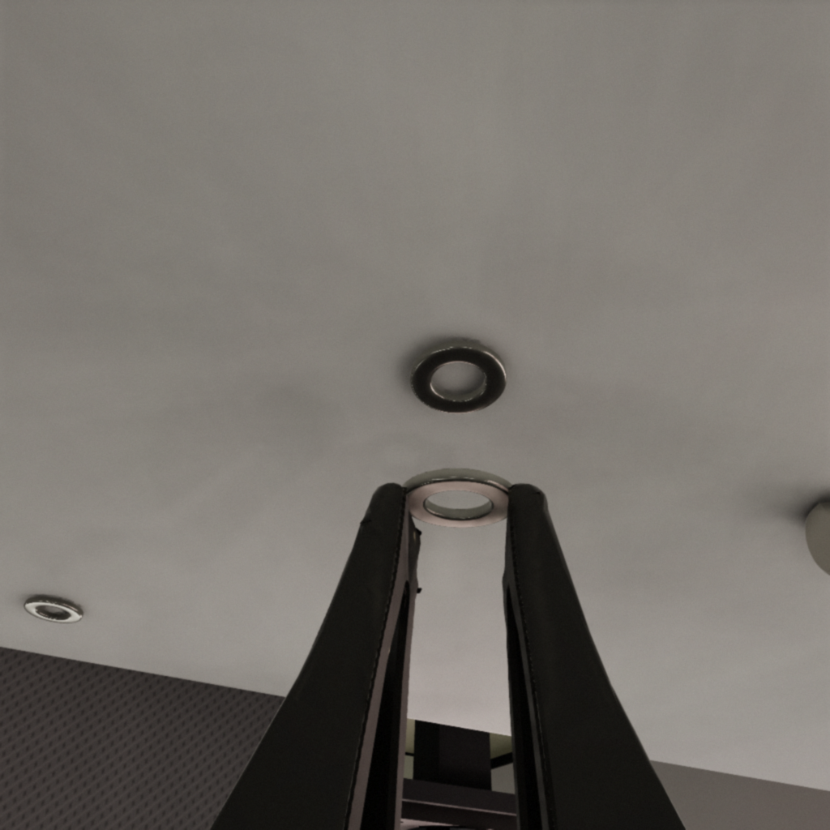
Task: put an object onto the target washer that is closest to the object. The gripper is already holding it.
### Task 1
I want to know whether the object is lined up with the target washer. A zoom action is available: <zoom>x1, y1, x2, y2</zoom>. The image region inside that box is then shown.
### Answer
<zoom>270, 290, 620, 640</zoom>
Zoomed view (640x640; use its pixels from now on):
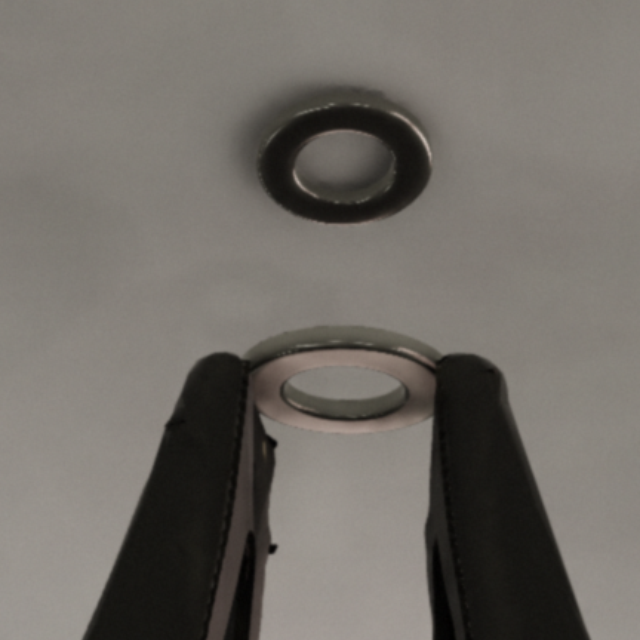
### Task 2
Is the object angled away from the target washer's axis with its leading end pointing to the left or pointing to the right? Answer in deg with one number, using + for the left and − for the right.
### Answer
-2
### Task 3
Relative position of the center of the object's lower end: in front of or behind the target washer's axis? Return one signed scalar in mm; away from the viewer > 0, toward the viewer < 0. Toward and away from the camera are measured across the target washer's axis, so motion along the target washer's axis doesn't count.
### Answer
-2.7
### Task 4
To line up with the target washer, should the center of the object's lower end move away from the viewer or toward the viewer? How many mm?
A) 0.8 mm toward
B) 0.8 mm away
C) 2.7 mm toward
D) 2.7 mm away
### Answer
D
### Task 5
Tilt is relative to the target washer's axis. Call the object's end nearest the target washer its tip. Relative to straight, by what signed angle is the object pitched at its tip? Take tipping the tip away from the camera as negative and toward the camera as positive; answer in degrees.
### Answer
+8°
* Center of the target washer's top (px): (344, 170)
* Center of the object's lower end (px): (344, 374)
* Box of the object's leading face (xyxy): [237, 324, 452, 417]
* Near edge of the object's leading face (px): (343, 324)
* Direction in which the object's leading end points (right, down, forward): [0.05, -0.84, 0.54]
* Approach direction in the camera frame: [0.04, -0.75, 0.66]
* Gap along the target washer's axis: 28.8 mm
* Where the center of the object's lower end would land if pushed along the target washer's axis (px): (341, 152)
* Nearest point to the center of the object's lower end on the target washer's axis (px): (347, 390)
